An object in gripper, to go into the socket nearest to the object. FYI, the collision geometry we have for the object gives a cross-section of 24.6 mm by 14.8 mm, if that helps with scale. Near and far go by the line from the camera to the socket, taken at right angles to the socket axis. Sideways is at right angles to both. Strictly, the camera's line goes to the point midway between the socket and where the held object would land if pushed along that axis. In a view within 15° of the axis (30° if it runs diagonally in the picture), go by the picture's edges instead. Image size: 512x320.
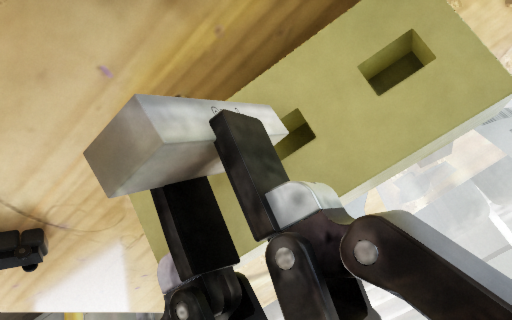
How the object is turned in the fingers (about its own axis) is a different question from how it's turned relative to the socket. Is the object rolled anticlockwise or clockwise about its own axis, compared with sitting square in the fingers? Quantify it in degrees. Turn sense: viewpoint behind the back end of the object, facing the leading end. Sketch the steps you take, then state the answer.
Across its leading end, its midline runs from (248, 122) to (268, 150)
Square in the fingers, that would run from (249, 121) to (266, 151)
So it's rolled about 5° anticlockwise
Final answer: 5 degrees anticlockwise
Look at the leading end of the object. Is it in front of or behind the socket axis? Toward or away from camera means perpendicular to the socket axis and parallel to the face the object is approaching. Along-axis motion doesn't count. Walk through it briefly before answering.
Leading end at (258, 136), socket at (282, 138)
Gap along the axis ≈ 12.2 mm
Pushed straight in, it lands at (268, 141)
Its miss has a component of 11.2 px away from the viewer
Scale that way ≈ 2.09 px/mm
Offset = 11.2 / 2.09 = 5.4 mm
Final answer: behind
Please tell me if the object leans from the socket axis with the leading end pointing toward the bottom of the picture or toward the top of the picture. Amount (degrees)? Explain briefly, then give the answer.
Leading end at (258, 136)
50 mm back along its center line: (184, 142)
If it were straight, that would be at (198, 106)
The difference has a component of 38.9 px toward the bottom of the picture
At about 3.31 px/mm, that's 38.9 / 3.31 = 11.8 mm
Its back end leans asin(11.8 / 50) = 14° that way, so its leading end points toward the top of the picture
Final answer: 14 degrees up
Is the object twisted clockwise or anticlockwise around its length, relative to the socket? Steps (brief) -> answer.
Across its leading end, its midline runs from (248, 122) to (268, 150)
Matched to the socket, that would run from (249, 122) to (267, 151)
So it's rolled about 2° anticlockwise
Final answer: anticlockwise
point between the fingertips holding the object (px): (202, 144)
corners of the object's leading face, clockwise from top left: (229, 139), (269, 104), (289, 133), (247, 167)
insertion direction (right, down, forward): [0.37, 0.13, 0.92]
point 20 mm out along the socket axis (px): (267, 129)
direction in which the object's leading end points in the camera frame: [0.45, -0.09, 0.89]
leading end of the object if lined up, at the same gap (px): (273, 133)
